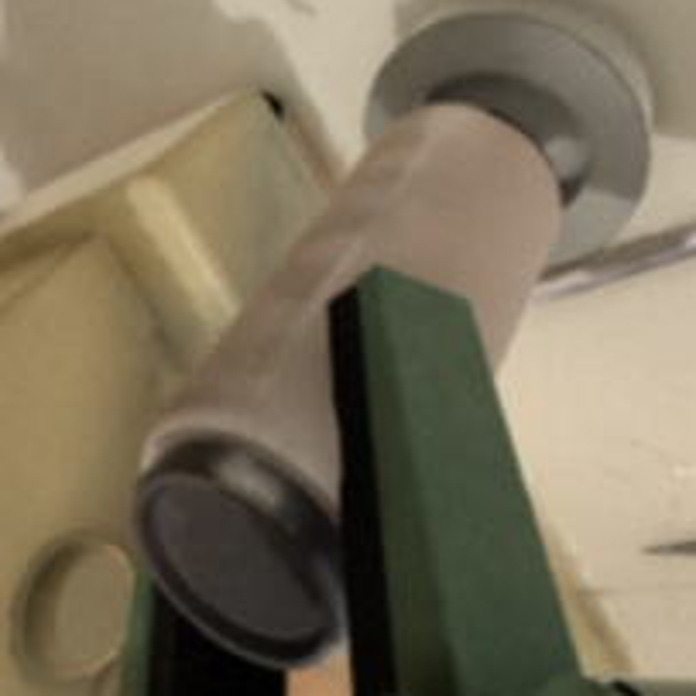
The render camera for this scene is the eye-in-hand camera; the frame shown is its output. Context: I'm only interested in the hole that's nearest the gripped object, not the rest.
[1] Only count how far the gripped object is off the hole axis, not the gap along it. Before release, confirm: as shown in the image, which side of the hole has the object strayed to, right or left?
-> Left
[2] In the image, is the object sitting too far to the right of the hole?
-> No
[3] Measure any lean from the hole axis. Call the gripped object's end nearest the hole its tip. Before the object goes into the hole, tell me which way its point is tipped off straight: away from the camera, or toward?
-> Away
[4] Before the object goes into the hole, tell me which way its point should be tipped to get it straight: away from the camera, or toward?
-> Toward
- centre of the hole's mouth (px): [495, 149]
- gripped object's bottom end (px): [465, 180]
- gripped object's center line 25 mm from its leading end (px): [440, 220]
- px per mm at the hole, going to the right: 3.2
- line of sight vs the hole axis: 29°
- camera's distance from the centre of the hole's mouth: 23.8 cm
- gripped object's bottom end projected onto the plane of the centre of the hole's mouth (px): [483, 144]
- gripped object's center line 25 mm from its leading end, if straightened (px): [443, 225]
